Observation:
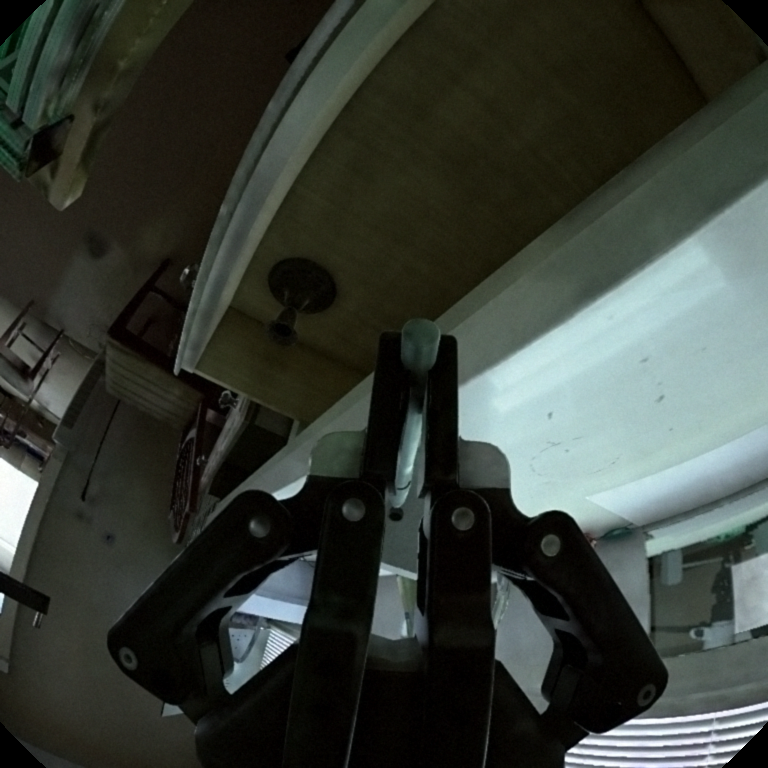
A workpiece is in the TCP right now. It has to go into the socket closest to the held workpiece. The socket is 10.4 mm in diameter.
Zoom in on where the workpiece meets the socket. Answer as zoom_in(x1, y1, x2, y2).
zoom_in(350, 450, 450, 550)
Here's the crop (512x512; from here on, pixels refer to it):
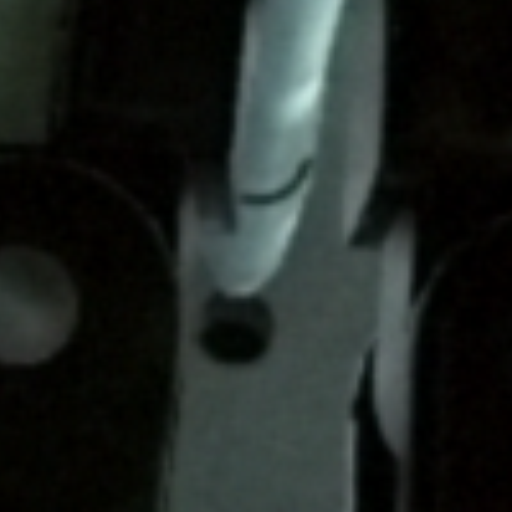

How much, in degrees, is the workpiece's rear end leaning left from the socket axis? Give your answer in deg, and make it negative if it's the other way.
0

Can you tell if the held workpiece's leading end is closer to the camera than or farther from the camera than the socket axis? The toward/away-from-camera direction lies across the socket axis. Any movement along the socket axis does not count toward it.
Farther

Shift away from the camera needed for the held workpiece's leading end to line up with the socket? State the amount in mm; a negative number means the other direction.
-2.8

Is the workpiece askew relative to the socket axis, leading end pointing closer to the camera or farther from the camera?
Farther

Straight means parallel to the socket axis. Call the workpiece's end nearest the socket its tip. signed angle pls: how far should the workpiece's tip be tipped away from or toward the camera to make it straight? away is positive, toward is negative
-4°
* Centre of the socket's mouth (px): [234, 326]
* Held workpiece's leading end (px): [239, 270]
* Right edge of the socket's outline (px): [275, 333]
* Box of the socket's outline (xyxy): [194, 288, 275, 365]
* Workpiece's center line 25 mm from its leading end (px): [247, 219]
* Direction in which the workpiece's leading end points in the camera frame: [0.00, 0.53, 0.85]
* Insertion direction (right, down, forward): [-0.01, 0.59, 0.81]

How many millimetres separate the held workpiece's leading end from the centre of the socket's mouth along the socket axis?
Hard to tell from this far: roughly 10 to 34 mm. A closer look would help.
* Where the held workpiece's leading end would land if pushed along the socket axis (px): [233, 305]
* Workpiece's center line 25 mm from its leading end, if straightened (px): [250, 203]
